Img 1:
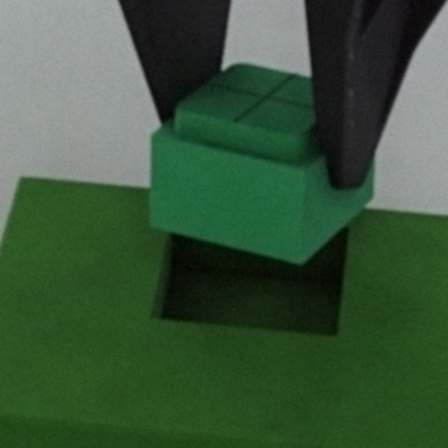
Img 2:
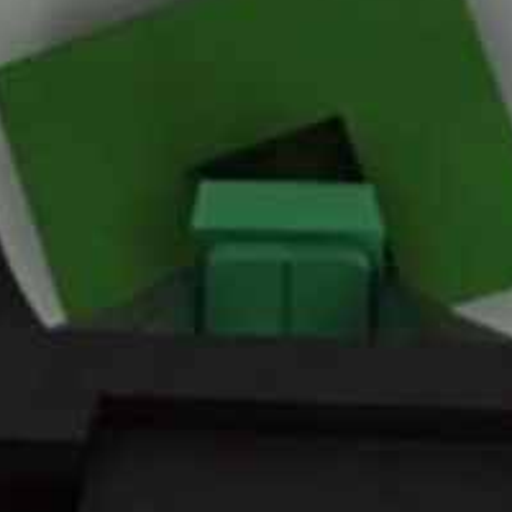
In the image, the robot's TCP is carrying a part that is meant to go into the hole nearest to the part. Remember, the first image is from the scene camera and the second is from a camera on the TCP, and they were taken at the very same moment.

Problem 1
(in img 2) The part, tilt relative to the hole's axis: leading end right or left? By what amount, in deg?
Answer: 7 degrees left

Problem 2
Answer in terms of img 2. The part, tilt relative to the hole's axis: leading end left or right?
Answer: left

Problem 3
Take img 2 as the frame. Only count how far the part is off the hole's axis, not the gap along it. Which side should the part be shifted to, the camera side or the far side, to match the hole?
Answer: The camera side, 3.4 mm.

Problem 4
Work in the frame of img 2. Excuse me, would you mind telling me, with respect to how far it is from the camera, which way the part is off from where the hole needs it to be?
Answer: Too far from the camera

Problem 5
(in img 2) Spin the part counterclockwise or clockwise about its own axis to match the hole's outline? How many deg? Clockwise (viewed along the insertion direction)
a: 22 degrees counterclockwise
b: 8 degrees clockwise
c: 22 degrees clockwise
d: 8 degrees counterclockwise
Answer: a

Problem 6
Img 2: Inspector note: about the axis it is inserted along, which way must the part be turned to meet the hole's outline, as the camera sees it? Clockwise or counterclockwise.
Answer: counterclockwise

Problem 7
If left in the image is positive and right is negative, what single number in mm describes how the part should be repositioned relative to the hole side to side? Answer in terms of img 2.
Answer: +0.8 mm

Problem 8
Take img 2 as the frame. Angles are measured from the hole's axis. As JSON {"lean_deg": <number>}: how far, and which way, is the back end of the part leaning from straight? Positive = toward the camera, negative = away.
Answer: {"lean_deg": -6}
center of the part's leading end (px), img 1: [262, 212]
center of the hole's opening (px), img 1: [252, 271]
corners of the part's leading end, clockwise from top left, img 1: [148, 226], [226, 163], [374, 198], [301, 265]
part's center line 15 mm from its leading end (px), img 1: [264, 140]
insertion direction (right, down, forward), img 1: [-0.03, 0.83, 0.56]
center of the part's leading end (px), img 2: [284, 264]
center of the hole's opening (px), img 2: [289, 225]
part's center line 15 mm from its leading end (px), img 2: [285, 308]
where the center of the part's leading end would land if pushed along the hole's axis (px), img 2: [289, 243]
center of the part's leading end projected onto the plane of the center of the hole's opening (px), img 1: [260, 262]

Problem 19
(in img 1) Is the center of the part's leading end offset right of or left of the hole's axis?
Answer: right

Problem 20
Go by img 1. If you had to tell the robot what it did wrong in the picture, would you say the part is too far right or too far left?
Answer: I'd say it's too far right.

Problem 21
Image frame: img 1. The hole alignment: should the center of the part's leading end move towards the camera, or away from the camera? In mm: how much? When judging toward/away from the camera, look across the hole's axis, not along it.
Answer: 3.2 mm towards

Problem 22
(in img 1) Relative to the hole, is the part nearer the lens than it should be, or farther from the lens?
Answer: Farther
